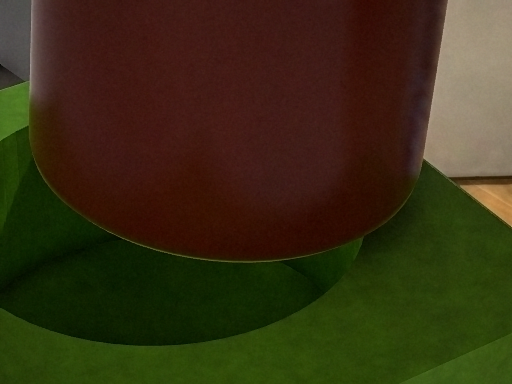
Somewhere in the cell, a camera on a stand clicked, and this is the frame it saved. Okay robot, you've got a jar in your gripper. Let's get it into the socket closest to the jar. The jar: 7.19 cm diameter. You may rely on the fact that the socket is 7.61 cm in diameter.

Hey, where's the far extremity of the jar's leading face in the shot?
(221, 64)
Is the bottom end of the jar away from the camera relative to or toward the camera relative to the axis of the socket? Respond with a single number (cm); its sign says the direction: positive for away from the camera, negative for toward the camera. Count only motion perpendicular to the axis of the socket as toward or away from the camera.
+0.87
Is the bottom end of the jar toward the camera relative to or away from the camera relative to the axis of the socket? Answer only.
Away
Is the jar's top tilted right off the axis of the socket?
Yes
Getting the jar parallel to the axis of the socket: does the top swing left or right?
Left
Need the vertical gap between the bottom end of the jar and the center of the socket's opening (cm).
0.56
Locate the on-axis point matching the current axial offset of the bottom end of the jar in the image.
(156, 186)
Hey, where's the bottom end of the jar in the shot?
(224, 158)
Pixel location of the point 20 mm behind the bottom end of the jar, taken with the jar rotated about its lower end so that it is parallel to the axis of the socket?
(225, 65)
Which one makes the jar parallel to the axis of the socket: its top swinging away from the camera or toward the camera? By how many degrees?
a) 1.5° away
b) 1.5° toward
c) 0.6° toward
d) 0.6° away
b
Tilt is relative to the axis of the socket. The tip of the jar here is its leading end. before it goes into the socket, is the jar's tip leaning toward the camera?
yes
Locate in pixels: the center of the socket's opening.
(156, 211)
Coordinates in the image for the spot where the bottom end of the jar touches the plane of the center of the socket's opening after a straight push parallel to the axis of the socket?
(224, 183)
